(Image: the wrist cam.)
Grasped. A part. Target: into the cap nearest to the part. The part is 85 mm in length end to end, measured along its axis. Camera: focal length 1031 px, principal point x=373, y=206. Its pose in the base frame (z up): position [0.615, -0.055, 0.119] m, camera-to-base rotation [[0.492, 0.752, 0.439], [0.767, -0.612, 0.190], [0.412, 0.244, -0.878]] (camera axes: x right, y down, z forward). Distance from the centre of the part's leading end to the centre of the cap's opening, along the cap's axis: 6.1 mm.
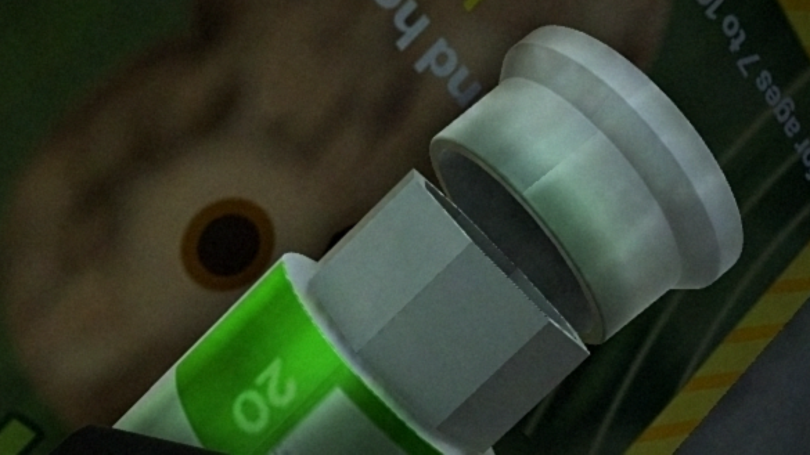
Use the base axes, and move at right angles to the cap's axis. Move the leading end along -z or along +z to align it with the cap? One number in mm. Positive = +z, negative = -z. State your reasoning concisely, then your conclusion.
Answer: Move toward the bottom of the picture ≈ -0.3 mm, along [0.84, -0.02, 0.54]
Move to the far side ≈ 16.8 mm, along [0.54, 0.03, -0.84]
z: -0.3 × 0.54 + 16.8 × -0.84 = -14.3 mm
Answer: -14.3
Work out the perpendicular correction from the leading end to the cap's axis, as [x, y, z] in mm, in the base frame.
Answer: [8.9, 0.4, -14.2]
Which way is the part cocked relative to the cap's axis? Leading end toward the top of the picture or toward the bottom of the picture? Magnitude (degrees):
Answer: 5 degrees up
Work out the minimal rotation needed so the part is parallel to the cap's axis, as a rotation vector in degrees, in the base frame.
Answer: [-11, 0, -13]
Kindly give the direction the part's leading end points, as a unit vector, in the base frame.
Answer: [-0.23, 0.95, 0.22]
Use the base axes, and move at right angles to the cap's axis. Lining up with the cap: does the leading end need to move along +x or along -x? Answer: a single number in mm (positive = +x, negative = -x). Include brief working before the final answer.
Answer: Move toward the bottom of the picture ≈ -0.3 mm, along [0.84, -0.02, 0.54]
Move to the far side ≈ 16.8 mm, along [0.54, 0.03, -0.84]
x: -0.3 × 0.84 + 16.8 × 0.54 = 8.8 mm
Answer: 8.8
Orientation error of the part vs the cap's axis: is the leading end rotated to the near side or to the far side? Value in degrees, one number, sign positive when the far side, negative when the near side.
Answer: -16
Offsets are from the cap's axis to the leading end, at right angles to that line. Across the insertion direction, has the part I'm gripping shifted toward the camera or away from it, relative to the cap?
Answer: It has shifted toward the camera.
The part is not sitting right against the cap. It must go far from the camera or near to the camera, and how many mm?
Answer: Far from the camera, by 16.8 mm.
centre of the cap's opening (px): x=512, y=242
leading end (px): x=498, y=256
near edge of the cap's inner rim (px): x=537, y=222
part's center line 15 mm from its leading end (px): x=384, y=367
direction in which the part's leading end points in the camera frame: [0.70, -0.70, -0.11]
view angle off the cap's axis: 76 degrees
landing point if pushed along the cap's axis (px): x=548, y=216
